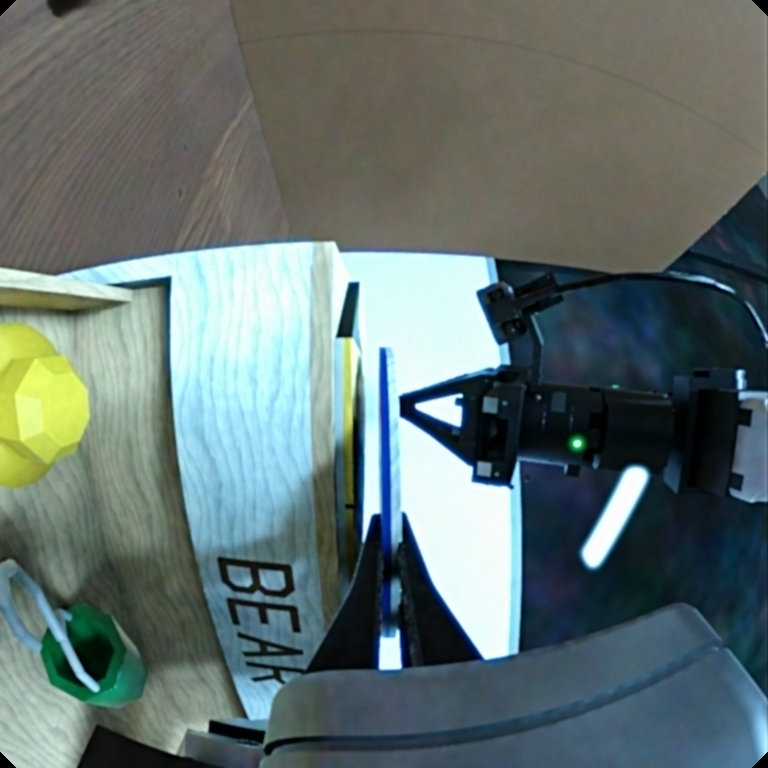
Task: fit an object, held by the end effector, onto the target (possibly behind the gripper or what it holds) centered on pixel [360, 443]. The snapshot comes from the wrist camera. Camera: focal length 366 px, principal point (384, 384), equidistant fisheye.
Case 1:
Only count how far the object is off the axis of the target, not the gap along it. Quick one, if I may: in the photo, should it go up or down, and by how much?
Up, 25.1 mm
